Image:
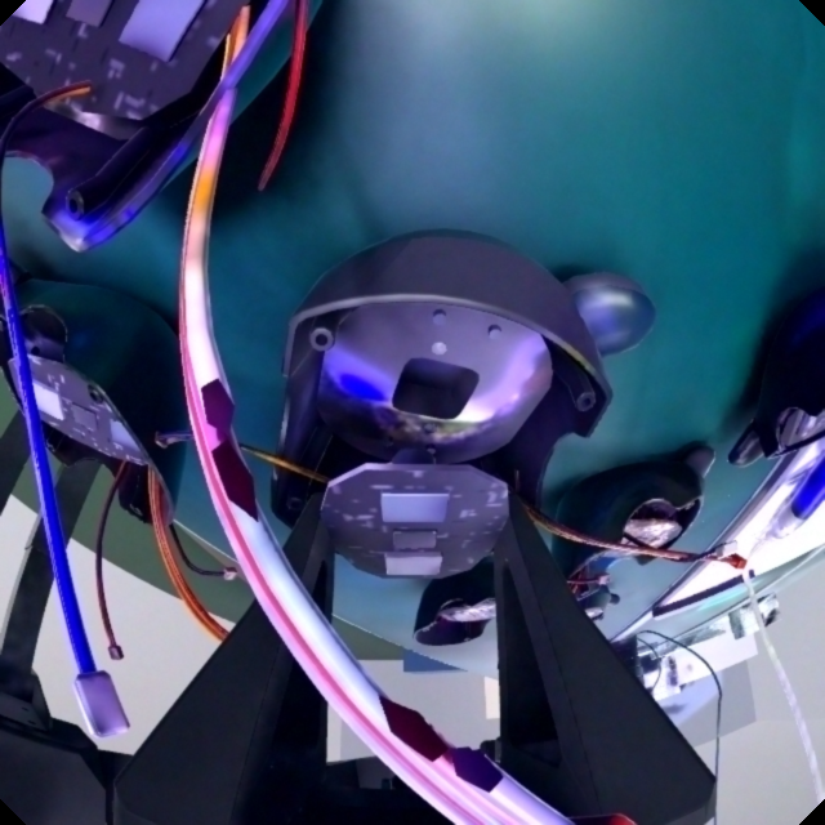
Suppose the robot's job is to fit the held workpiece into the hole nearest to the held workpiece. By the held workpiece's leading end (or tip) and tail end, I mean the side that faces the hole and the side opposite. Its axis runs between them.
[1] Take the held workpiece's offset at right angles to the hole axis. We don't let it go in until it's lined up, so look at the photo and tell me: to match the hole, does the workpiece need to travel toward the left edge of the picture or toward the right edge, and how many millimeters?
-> Toward the right edge, 6.2 mm
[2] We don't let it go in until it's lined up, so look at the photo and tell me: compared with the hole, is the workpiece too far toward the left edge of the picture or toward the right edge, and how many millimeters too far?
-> Toward the left edge, 6.2 mm
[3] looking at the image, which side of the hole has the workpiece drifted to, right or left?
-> left
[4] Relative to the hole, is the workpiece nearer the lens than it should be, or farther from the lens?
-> Farther
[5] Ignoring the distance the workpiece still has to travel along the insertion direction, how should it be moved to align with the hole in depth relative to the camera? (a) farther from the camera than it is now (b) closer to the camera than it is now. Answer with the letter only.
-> b
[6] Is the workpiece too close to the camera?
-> No.
